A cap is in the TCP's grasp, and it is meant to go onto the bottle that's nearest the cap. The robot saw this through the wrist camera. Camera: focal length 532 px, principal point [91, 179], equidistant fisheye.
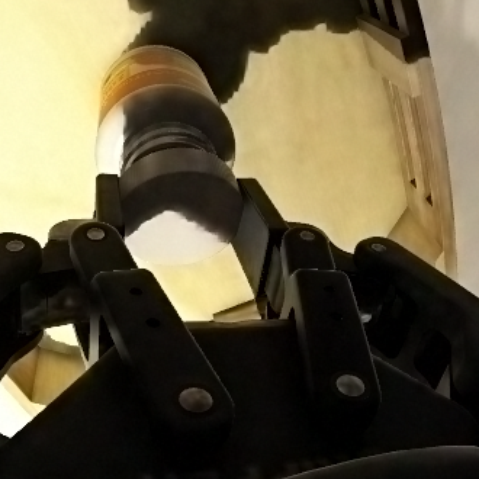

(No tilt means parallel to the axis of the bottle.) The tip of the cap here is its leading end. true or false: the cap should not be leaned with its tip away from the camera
false

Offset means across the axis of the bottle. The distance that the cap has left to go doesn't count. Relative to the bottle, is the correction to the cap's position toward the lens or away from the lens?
Away from the lens
